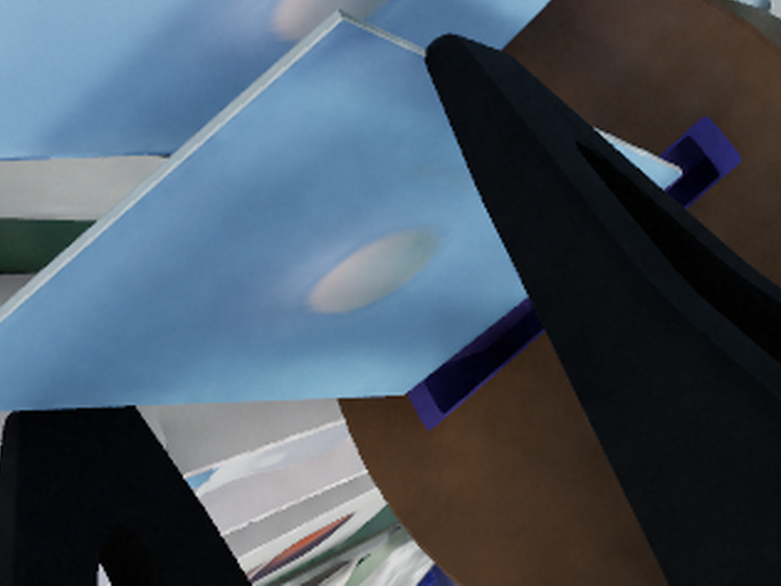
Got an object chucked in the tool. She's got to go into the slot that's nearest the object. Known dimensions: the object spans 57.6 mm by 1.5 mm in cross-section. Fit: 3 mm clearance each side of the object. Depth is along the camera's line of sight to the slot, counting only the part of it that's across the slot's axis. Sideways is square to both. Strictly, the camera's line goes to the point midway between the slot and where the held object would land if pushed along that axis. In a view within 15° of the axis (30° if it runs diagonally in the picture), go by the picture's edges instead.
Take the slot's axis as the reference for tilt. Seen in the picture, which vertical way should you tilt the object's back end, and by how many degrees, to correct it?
Down, 9.5°
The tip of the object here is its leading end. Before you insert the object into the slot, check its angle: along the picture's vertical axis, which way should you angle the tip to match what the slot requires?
Up
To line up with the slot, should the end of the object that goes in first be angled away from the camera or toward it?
toward
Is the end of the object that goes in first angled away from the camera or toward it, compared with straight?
away
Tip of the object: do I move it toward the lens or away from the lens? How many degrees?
Toward the lens, 4.8°
